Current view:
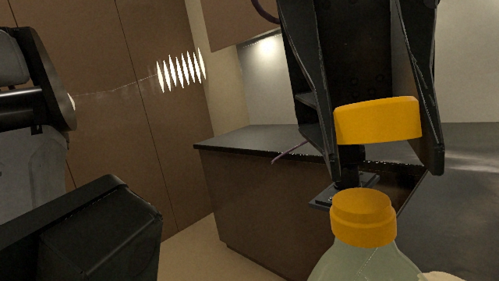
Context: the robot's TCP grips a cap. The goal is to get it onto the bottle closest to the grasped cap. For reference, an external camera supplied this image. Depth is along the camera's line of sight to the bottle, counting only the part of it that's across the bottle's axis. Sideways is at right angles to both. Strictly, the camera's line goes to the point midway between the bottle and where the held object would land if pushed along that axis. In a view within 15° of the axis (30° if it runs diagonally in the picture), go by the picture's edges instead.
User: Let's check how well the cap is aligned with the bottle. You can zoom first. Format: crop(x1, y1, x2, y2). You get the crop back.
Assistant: crop(299, 50, 499, 250)
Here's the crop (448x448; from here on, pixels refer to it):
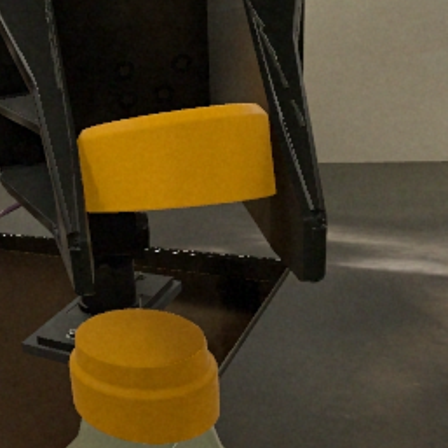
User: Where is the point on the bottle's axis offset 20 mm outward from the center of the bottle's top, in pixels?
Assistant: (129, 251)
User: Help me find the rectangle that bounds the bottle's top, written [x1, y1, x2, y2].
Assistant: [74, 307, 206, 366]
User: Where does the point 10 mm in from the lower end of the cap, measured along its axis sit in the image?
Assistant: (167, 150)
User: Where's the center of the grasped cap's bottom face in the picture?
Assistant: (173, 202)
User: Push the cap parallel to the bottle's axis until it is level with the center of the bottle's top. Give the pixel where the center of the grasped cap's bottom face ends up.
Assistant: (184, 357)
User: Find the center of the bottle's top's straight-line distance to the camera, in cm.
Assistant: 14.2 cm
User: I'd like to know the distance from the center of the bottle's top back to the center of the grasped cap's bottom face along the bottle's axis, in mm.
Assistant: 33.1
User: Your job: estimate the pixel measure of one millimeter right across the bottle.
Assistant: 4.8
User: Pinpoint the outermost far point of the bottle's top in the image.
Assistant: (136, 307)
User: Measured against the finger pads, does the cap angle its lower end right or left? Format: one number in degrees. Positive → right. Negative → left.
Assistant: 0.0
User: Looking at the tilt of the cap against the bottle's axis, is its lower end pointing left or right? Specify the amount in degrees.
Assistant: 1.7° right
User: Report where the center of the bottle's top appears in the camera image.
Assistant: (137, 334)
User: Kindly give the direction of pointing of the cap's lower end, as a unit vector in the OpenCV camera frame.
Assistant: [0.12, 0.99, 0.01]
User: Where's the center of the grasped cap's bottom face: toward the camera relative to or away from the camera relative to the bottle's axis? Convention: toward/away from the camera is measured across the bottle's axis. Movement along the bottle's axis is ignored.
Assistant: toward
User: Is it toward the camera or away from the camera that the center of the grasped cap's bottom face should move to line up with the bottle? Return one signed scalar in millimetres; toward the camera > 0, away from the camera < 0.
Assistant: -9.4
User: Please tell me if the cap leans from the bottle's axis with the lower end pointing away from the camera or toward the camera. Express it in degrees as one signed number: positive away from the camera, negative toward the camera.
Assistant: -12.7
